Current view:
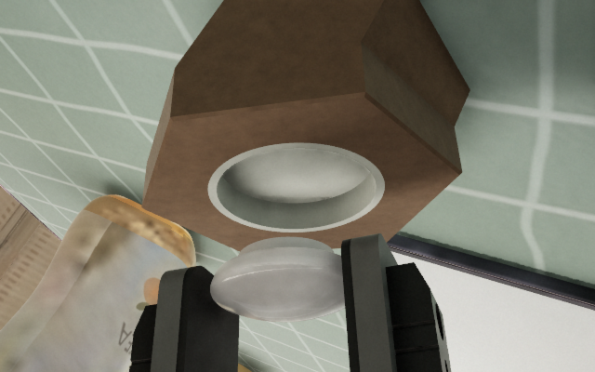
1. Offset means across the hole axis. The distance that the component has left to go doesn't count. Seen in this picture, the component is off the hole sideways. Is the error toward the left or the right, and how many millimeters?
Toward the left, 2 mm
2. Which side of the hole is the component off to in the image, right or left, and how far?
Left, 2 mm
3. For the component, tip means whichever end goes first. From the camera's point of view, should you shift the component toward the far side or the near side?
The far side
